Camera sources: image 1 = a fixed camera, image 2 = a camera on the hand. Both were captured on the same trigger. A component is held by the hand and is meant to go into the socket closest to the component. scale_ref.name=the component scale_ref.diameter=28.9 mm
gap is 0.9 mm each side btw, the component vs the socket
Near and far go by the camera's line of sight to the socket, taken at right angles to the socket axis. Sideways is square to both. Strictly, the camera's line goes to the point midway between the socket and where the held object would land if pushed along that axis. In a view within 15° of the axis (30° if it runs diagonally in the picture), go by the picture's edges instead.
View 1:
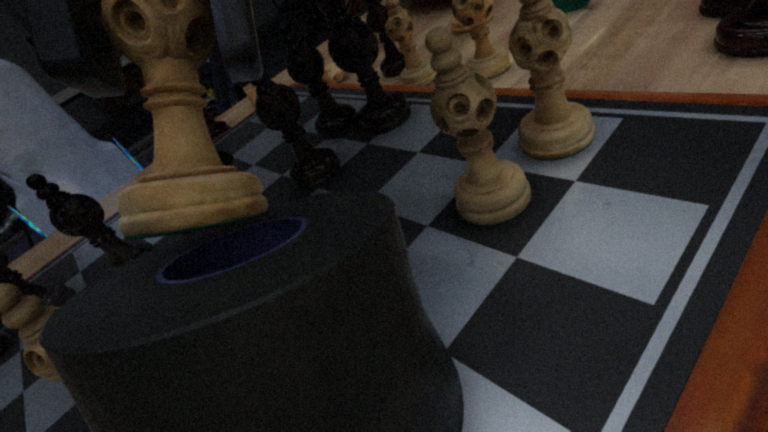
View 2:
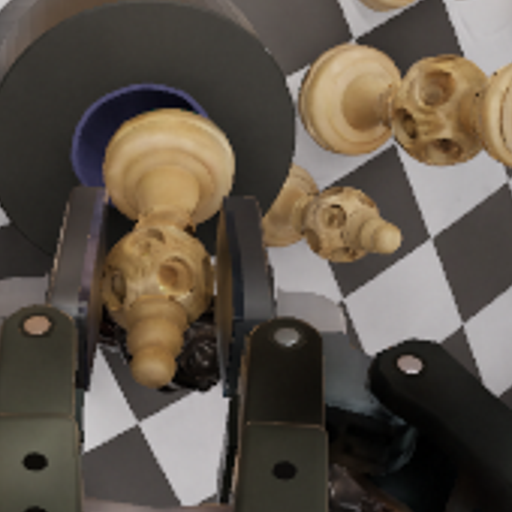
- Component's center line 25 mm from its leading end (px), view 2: (165, 227)
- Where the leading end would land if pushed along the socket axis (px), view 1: (212, 254)
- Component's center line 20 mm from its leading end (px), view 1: (181, 130)
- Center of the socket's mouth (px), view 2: (143, 148)
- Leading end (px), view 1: (199, 224)
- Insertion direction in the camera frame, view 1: [0.27, 0.92, 0.28]
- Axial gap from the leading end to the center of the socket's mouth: 7 mm
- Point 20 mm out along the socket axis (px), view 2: (153, 189)
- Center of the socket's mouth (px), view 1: (235, 245)
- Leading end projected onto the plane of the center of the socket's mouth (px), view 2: (164, 146)
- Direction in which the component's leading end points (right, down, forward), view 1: [0.14, 0.98, 0.12]
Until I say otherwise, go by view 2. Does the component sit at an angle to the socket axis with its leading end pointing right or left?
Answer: Right
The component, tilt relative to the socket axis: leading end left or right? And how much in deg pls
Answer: Right, 11 degrees
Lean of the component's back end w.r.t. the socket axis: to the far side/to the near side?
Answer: Far side
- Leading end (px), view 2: (169, 160)
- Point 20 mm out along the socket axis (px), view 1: (200, 159)
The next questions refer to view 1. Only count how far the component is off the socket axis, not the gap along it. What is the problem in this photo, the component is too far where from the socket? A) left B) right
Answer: A
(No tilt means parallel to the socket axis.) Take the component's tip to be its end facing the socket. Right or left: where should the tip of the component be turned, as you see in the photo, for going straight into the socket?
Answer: right
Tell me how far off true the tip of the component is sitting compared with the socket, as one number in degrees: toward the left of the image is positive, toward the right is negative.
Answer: 10°
